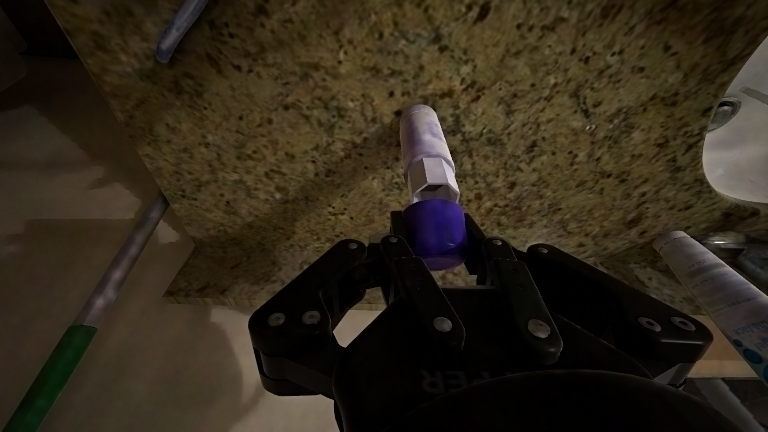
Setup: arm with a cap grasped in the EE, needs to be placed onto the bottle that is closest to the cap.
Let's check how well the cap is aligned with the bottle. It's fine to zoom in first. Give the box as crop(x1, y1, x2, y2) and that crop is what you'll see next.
crop(360, 180, 490, 310)
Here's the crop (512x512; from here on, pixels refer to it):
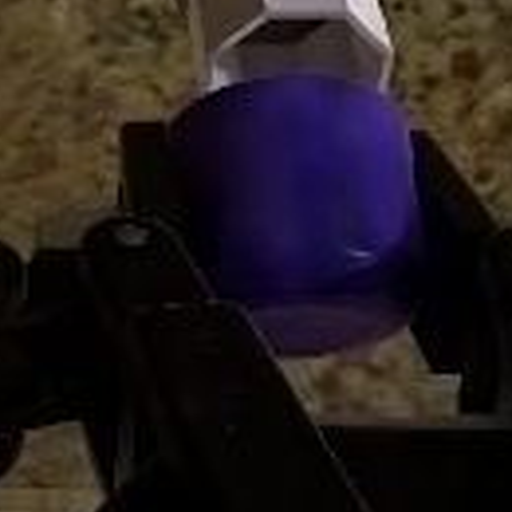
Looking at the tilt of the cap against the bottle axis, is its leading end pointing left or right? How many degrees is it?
right, 5°
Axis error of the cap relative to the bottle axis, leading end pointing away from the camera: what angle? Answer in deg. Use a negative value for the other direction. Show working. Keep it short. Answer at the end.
If it were straight, the cap would be seen about 44° from end-on
It's seen about 62° from end-on
Its rear end leans 62 - 44 = 18° farther from the camera, so its leading end points closer to the camera
=> -18
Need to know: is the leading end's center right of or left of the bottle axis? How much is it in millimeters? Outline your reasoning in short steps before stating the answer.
Leading end at (282, 131), bottle at (295, 85)
Gap along the axis ≈ 9.4 mm
Pushed straight on, it lands at (274, 90)
Its miss has a component of 21.4 px left
Scale that way ≈ 6.46 px/mm
Offset = 21.4 / 6.46 = 3.3 mm
=> left, 3.3 mm
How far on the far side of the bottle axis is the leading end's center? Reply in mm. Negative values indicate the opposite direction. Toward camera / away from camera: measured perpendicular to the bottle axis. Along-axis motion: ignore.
0.0
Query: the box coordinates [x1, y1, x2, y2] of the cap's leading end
[162, 68, 405, 182]
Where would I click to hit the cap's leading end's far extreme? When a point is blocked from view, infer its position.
(296, 180)
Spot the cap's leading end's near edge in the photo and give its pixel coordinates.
(264, 71)
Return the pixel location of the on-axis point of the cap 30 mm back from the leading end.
(299, 322)
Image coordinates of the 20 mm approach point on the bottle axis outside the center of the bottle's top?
(314, 176)
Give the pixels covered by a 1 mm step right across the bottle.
6.5
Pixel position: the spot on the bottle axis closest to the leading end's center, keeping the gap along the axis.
(303, 126)
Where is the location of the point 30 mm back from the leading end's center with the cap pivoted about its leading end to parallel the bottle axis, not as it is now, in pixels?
(312, 287)
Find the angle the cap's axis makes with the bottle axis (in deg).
19°
